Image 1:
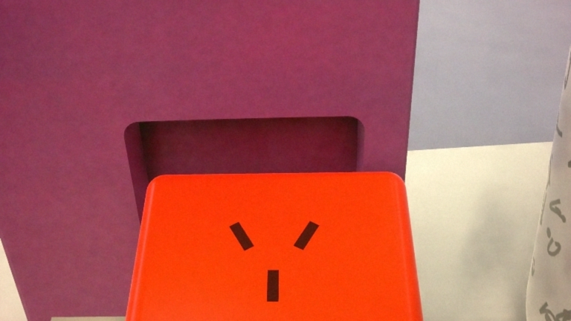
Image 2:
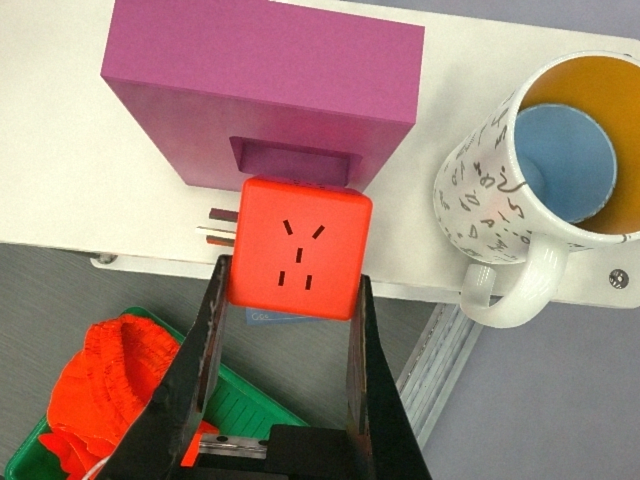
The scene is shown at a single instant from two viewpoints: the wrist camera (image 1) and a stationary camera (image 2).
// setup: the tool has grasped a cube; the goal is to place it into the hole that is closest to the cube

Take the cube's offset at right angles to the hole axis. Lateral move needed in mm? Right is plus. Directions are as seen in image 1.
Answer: -8.3 mm
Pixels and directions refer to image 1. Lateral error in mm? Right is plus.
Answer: 8.3 mm
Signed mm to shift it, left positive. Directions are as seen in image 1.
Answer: 8.3 mm
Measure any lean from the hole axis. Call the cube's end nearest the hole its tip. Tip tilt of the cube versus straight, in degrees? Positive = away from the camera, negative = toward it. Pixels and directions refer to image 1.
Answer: -18°
